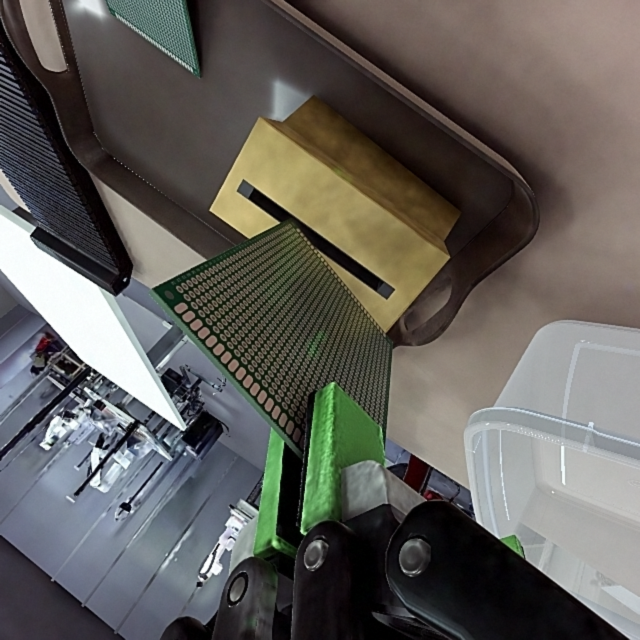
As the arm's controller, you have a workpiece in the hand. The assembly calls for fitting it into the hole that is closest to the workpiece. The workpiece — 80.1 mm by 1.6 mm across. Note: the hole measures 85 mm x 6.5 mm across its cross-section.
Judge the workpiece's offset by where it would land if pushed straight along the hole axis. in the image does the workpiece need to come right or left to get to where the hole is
left
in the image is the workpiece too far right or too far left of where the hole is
too far right
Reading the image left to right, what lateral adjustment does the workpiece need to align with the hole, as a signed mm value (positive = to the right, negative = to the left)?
-17.4 mm
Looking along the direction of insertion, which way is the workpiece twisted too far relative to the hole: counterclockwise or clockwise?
clockwise
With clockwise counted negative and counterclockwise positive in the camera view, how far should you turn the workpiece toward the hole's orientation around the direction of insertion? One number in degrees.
+15°
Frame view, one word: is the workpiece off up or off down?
down
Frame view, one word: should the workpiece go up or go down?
up
